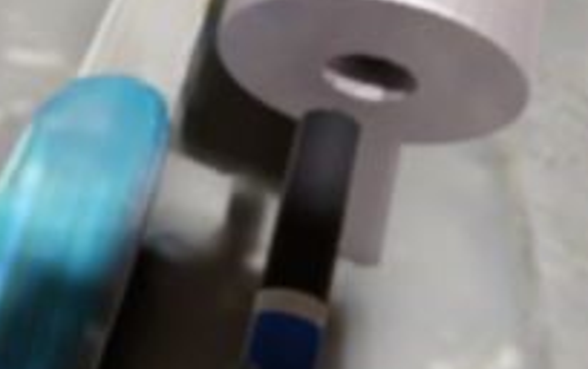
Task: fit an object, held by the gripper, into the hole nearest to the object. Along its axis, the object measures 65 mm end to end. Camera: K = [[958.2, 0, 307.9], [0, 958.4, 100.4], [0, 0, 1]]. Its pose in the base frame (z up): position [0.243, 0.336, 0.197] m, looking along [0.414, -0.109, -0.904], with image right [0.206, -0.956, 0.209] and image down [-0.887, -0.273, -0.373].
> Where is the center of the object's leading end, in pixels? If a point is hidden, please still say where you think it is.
[332, 116]
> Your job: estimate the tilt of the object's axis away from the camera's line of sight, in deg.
58
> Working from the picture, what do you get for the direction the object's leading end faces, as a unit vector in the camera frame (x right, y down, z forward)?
[0.20, -0.82, 0.53]
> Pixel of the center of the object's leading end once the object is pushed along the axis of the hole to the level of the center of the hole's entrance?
[337, 96]
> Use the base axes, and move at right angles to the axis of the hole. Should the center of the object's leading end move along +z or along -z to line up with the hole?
+z
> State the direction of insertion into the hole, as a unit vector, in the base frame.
[1.00, 0.00, 0.00]
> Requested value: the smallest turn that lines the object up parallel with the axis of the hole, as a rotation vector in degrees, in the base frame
[0, -8, 1]
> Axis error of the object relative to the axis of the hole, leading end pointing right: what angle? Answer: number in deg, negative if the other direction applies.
0
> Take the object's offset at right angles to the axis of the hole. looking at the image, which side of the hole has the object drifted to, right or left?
left
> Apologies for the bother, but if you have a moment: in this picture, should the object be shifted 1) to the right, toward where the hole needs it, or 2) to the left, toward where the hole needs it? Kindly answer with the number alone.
1
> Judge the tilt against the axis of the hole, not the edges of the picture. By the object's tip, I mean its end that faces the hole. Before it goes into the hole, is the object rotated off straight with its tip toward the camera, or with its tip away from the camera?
It's rotated with its tip away from the camera.
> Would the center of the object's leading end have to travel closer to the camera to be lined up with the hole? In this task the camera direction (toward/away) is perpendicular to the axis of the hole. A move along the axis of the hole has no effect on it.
Yes
